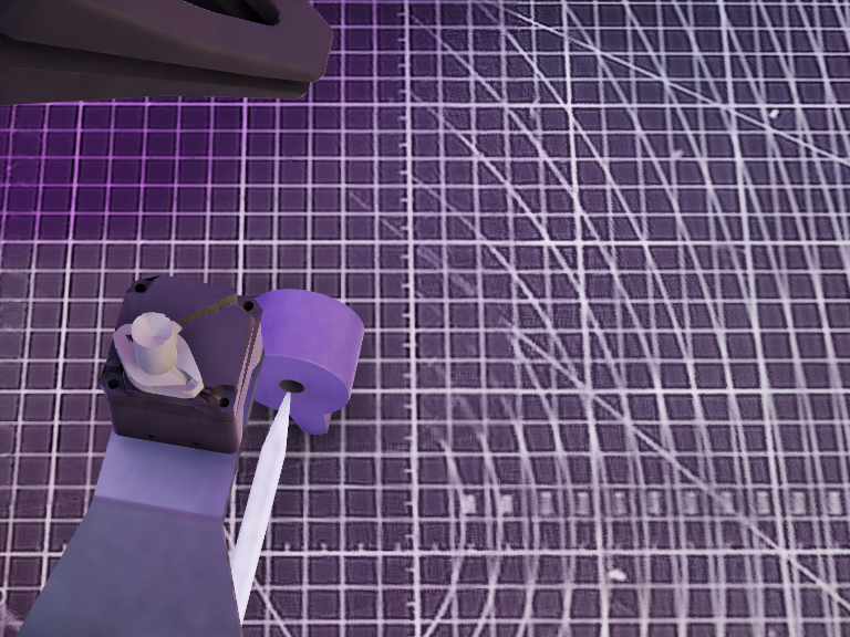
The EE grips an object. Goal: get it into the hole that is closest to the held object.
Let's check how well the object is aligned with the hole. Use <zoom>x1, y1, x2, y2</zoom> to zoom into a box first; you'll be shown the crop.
<zoom>200, 350, 350, 500</zoom>
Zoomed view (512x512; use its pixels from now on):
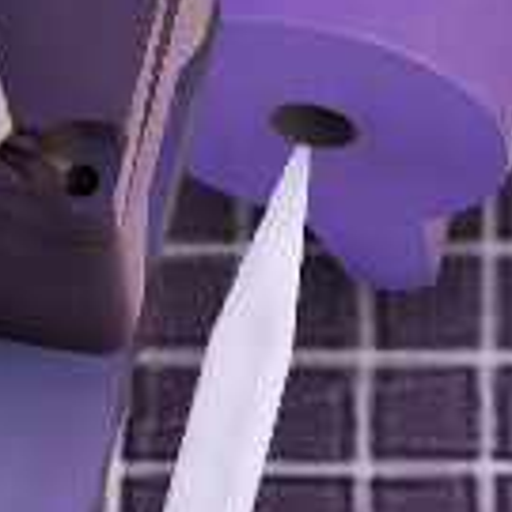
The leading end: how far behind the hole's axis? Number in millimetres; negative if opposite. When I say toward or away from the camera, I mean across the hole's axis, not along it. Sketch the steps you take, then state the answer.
Leading end at (303, 148), hole at (313, 125)
Gap along the axis ≈ 3.0 mm
Pushed straight in, it lands at (310, 115)
Its miss has a component of 9.1 px toward the viewer
Scale that way ≈ 6.0 px/mm
Offset = 9.1 / 6.0 = 1.5 mm
Final answer: -1.5
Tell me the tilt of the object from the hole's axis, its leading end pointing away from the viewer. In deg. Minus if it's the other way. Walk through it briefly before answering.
If it were straight, the object would be seen about 62° from end-on
It's seen about 56° from end-on
Its rear end leans 62 - 56 = 6° toward the viewer, so its leading end points away from the viewer
Final answer: 6
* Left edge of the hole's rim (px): (270, 116)
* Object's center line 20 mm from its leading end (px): (249, 356)
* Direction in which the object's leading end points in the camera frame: [0.17, -0.78, 0.60]
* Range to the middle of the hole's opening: 57.8 cm
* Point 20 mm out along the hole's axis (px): (261, 347)
